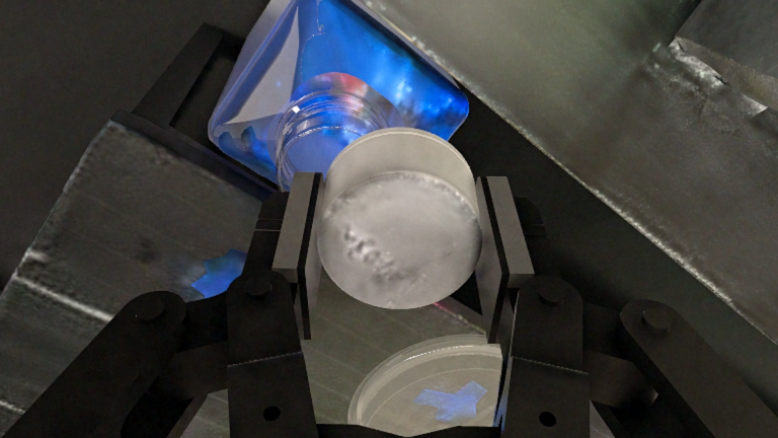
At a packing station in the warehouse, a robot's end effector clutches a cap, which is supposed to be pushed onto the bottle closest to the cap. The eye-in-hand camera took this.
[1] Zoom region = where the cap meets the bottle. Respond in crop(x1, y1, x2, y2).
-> crop(200, 0, 630, 430)
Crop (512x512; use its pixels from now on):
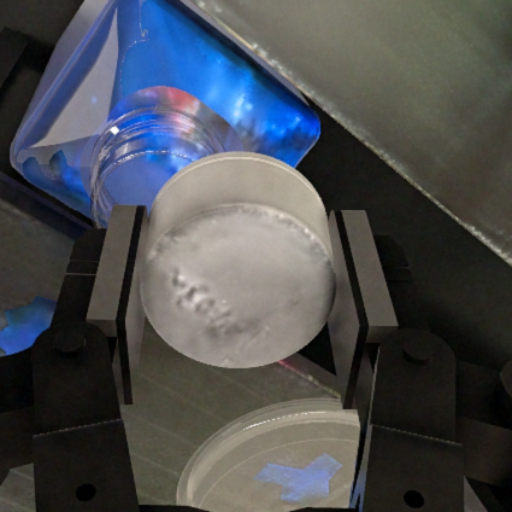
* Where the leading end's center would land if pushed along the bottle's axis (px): (229, 201)
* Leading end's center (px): (237, 235)
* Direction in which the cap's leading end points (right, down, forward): [0.01, -0.52, 0.86]

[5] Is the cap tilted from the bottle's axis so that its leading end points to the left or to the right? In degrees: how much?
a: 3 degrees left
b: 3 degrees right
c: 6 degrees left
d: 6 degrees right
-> d

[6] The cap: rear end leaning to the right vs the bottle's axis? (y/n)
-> No
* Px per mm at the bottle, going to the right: 4.1
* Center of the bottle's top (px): (159, 212)
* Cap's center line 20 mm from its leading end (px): (237, 284)
